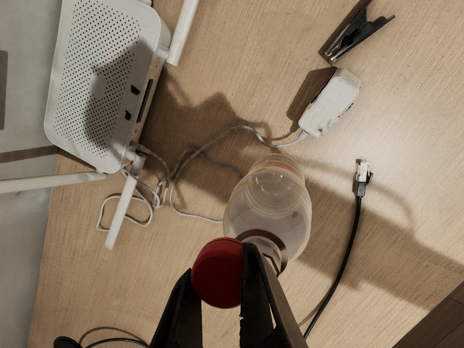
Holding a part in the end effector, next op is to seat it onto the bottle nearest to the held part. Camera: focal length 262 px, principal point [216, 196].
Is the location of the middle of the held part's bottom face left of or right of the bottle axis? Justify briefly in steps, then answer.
Leading end at [227, 265], bottle at [254, 271]
Gap along the axis ≈ 4.4 mm
Pushed straight on, it lands at [228, 260]
Its miss has a component of 27.9 px left
Scale that way ≈ 1.93 px/mm
Offset = 27.9 / 1.93 = 14.5 mm
Answer: Left
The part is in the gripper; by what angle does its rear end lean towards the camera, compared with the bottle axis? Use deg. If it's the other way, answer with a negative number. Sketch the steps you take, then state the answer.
Leading end at [227, 265]
10 mm back along its center line: [223, 274]
If it were straight, that would be at [222, 276]
The difference has a component of 1.9 px towards the camera
At about 1.71 px/mm, that's 1.9 / 1.71 = 1.1 mm
Its rear end leans asin(1.1 / 10) = 6° that way, so its leading end points away from the camera
Answer: +6
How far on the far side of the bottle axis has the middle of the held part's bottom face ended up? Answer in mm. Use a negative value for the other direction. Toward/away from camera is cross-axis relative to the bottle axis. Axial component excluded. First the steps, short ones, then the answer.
Leading end at [227, 265], bottle at [254, 271]
Gap along the axis ≈ 4.4 mm
Pushed straight on, it lands at [228, 260]
Its miss has a component of 1.3 px towards the camera
Scale that way ≈ 1.6 px/mm
Offset = 1.3 / 1.6 = 0.8 mm
Answer: -0.8
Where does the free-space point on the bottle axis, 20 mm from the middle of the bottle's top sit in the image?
[249, 296]
